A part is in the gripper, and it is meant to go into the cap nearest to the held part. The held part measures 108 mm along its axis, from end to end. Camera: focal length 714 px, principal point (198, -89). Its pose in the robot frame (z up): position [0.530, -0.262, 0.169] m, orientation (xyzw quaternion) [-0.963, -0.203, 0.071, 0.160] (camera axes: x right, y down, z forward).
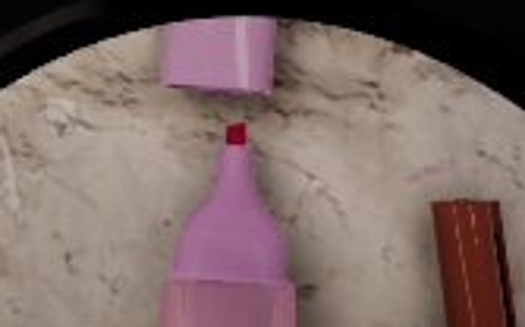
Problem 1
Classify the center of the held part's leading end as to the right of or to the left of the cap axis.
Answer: right
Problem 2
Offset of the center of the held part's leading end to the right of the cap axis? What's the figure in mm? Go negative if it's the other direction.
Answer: 5
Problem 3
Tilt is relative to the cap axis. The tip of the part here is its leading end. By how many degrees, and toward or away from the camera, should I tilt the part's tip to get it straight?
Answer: 17.1 degrees, toward the camera.
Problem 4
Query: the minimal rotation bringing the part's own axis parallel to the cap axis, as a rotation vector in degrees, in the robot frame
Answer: [16, 6, -1]
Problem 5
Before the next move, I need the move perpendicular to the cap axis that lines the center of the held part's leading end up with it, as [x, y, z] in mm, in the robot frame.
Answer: [-4.6, -1.7, 1.8]
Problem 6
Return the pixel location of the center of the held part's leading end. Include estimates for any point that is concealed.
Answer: (236, 122)
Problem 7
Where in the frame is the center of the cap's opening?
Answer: (215, 89)
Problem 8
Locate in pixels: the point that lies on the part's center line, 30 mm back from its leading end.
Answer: (229, 278)
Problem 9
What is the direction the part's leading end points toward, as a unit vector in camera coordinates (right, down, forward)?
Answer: [0.08, -0.83, 0.55]
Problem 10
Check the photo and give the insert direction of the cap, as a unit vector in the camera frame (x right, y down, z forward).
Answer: [0.08, -0.96, 0.28]
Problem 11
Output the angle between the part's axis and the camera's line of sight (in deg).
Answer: 72.6°
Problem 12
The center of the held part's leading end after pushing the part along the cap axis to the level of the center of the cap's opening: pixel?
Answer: (238, 91)
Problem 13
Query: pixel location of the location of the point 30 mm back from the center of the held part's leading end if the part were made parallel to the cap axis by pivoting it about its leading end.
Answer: (227, 276)
